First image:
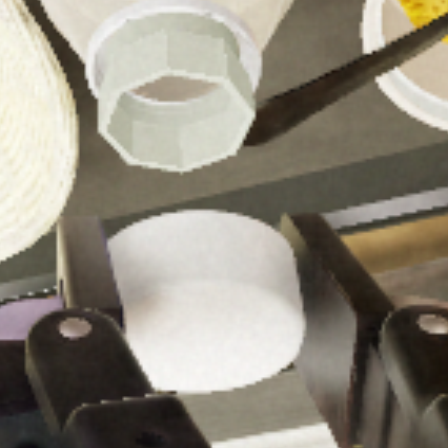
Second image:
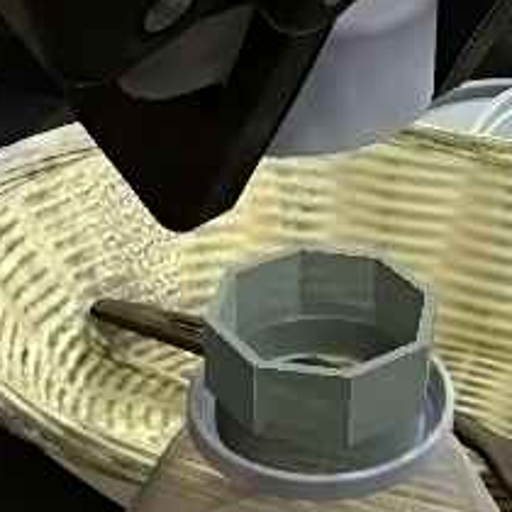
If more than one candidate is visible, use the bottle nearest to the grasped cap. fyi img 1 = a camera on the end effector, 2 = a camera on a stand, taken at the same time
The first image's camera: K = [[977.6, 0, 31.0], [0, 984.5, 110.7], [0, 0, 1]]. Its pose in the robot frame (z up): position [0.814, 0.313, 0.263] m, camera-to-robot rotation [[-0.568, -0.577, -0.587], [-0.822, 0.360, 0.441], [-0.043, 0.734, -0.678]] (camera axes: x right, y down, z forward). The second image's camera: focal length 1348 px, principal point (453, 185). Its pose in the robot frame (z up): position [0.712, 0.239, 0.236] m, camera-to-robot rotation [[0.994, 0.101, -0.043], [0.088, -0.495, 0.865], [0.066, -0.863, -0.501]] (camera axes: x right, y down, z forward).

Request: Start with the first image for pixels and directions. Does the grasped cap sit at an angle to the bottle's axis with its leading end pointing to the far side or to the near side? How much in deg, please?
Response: 0 degrees
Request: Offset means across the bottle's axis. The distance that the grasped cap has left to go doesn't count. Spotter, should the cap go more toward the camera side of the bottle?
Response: Yes
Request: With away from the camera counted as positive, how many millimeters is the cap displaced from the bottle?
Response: 6 mm
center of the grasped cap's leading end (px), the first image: (192, 271)
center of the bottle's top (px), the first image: (176, 123)
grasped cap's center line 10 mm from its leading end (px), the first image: (197, 323)
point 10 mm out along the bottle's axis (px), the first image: (179, 165)
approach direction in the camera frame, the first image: [0.04, -0.73, 0.68]
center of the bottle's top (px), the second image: (322, 304)
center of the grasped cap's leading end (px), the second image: (281, 84)
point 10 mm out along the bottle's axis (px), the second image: (324, 235)
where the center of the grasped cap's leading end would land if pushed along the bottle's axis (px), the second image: (281, 292)
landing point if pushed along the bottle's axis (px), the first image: (182, 143)
